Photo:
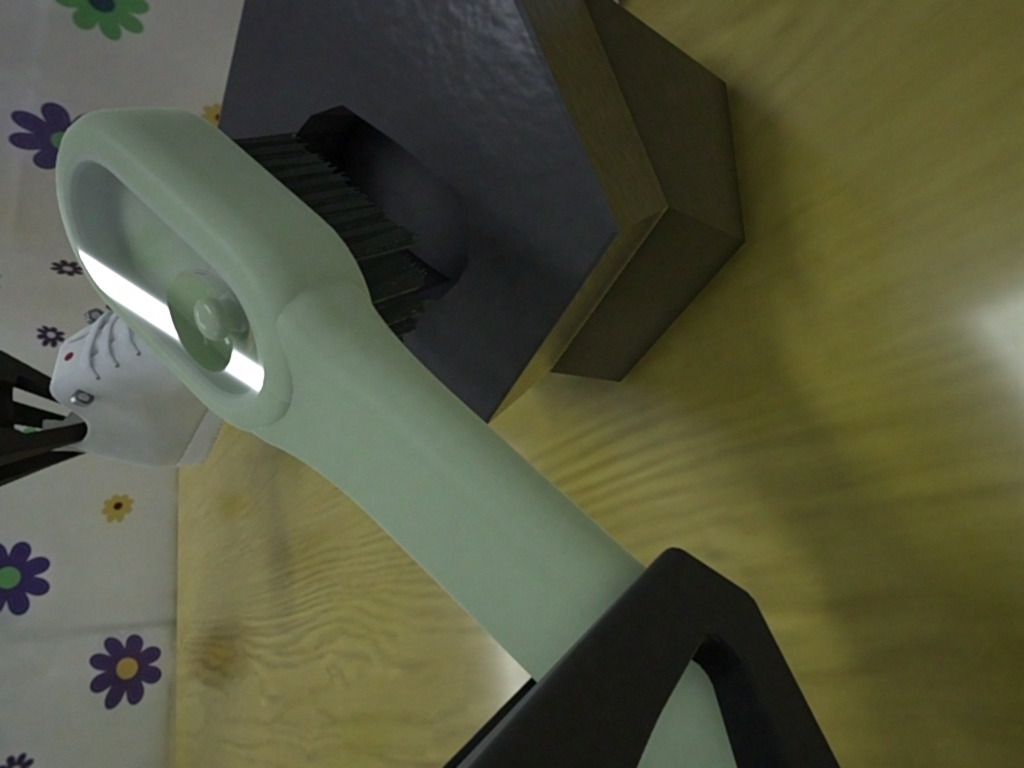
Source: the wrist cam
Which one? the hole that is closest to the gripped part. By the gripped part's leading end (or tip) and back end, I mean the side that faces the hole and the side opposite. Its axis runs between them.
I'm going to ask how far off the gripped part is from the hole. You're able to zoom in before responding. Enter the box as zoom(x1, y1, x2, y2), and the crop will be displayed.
zoom(140, 0, 710, 570)
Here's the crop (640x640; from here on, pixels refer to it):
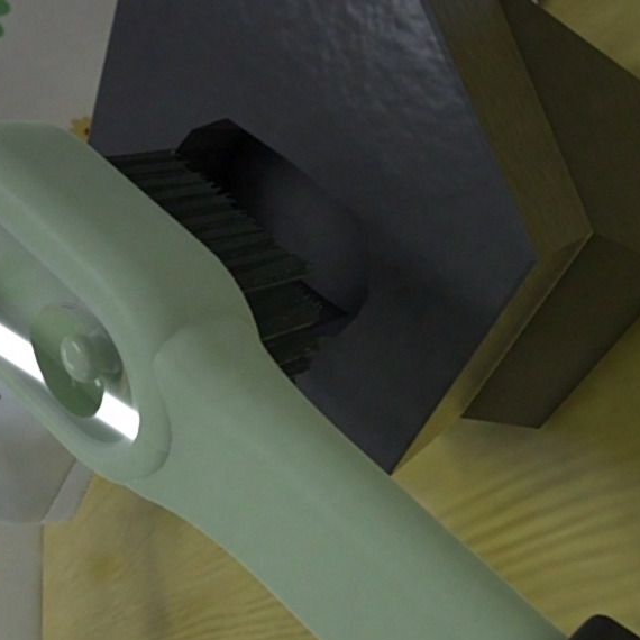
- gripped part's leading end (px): (222, 267)
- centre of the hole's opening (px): (265, 229)
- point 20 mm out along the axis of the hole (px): (202, 242)
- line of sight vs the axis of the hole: 40 degrees
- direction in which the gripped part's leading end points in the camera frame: [0.54, -0.36, 0.76]
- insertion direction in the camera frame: [0.45, -0.36, 0.82]
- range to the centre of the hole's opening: 16.6 cm
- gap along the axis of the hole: 23.0 mm
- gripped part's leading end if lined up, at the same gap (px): (191, 244)
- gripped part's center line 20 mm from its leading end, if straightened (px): (143, 287)
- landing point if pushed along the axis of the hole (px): (293, 250)
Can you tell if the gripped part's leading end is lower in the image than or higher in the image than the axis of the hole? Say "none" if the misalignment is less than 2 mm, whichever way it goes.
lower
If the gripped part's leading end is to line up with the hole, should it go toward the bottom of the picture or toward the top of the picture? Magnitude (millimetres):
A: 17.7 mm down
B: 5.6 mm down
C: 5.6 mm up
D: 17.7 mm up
C
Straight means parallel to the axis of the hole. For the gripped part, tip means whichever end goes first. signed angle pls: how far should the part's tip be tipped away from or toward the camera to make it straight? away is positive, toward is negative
+6°
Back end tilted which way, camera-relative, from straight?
Away from the camera.
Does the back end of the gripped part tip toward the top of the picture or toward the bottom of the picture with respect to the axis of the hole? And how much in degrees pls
0 degrees
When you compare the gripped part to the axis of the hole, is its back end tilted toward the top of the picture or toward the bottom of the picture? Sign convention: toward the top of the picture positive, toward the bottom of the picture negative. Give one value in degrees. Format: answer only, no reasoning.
0
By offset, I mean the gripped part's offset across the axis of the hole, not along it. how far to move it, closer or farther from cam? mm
farther, 6.3 mm
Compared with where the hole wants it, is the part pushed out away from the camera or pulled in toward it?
Pulled in
